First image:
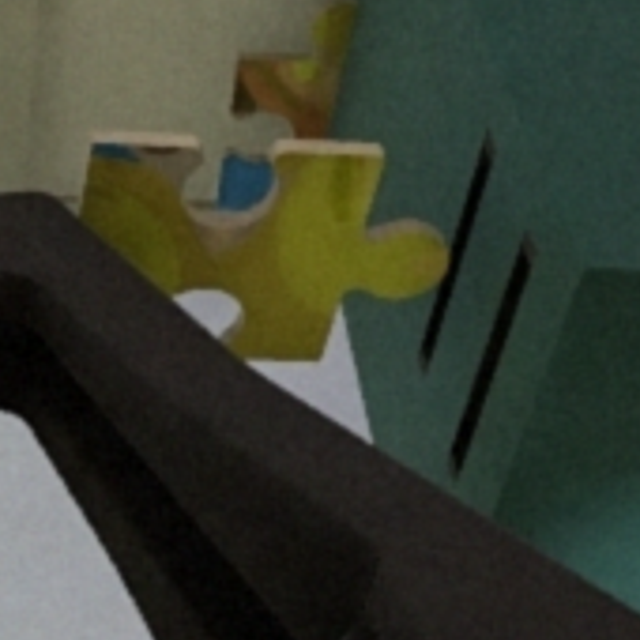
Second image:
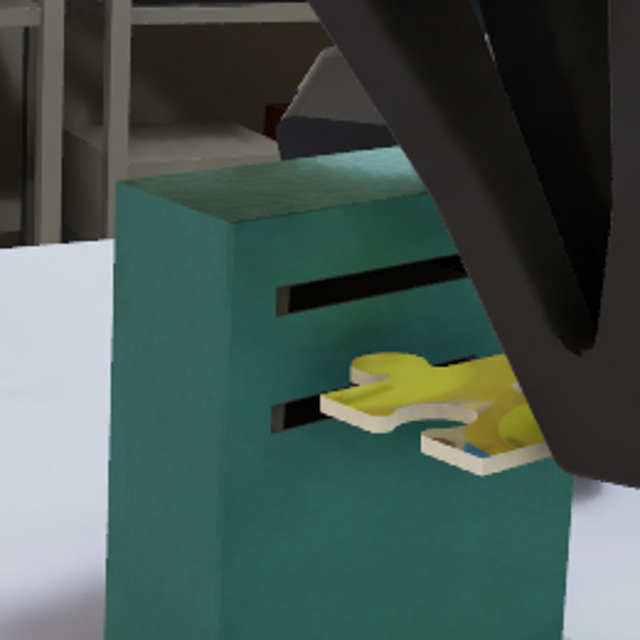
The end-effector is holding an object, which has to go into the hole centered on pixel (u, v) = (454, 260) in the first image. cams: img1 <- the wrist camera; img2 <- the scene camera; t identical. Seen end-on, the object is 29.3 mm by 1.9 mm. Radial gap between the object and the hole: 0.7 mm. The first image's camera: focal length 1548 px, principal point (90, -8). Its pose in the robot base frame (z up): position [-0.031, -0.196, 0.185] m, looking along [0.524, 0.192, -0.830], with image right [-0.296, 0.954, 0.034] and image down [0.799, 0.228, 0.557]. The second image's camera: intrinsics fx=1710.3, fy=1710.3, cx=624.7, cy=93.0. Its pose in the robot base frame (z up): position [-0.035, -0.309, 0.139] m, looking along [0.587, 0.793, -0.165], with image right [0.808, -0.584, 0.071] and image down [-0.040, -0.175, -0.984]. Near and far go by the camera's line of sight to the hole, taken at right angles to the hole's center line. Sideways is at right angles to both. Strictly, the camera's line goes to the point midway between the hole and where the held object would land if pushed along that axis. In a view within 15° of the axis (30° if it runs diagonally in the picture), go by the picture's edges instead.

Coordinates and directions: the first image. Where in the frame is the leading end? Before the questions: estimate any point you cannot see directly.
(444, 261)
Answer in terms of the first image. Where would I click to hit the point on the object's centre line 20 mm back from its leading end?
(259, 254)
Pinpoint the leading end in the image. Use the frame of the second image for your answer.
(366, 362)
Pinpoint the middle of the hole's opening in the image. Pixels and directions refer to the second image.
(379, 392)
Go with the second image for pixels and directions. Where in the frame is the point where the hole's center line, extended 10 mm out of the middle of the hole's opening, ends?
(429, 413)
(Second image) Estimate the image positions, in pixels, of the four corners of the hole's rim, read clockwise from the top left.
(284, 403), (465, 358), (464, 381), (283, 429)
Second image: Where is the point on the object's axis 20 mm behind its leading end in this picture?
(467, 398)
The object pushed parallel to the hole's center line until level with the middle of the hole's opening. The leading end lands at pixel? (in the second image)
(347, 354)
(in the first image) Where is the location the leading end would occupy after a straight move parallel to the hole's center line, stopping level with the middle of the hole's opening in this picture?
(480, 262)
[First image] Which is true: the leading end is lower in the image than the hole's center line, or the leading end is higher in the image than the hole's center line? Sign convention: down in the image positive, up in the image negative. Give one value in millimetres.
0.1
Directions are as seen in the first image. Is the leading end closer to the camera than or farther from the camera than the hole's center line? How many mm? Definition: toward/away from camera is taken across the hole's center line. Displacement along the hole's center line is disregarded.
8.4 mm closer
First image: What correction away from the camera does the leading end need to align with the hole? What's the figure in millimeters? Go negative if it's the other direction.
8.4
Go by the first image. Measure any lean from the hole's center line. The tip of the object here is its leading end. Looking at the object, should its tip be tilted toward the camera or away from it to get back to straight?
toward
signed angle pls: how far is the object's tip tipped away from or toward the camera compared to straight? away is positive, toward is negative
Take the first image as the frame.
+4°
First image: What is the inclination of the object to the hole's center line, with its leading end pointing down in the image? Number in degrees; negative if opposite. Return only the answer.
-1
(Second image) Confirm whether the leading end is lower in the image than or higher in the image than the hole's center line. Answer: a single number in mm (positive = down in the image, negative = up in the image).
-2.8
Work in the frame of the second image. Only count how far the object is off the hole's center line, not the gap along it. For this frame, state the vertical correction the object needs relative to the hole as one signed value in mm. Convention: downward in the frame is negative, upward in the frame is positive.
-2.8 mm
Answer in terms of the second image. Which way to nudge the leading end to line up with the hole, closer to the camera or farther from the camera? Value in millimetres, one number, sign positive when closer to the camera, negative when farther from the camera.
-8.0
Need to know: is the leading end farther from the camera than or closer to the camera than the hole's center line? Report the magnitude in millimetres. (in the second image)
8.0 mm closer
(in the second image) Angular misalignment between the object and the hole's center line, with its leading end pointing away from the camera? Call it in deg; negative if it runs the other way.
4
